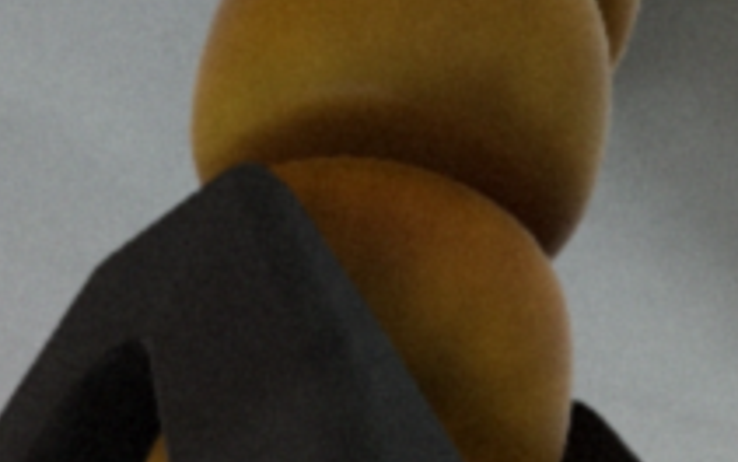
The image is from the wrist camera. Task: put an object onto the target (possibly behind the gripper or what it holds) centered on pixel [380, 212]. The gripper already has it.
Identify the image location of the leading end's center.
[375, 272]
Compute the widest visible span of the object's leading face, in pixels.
371 px
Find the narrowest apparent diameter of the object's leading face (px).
231 px
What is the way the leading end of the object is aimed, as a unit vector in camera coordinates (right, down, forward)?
[0.18, -0.80, 0.57]
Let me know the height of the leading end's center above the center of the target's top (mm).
1 mm
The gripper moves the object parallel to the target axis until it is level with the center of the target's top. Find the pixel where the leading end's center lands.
[378, 259]
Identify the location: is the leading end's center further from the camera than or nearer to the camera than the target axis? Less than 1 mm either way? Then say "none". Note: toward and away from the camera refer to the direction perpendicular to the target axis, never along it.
further
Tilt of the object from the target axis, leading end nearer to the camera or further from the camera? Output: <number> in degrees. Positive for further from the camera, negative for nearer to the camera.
4
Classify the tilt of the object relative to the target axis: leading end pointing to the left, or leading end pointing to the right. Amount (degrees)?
right, 1 degree
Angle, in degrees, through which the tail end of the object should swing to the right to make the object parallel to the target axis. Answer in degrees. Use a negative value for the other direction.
1
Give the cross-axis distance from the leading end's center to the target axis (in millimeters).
5 mm
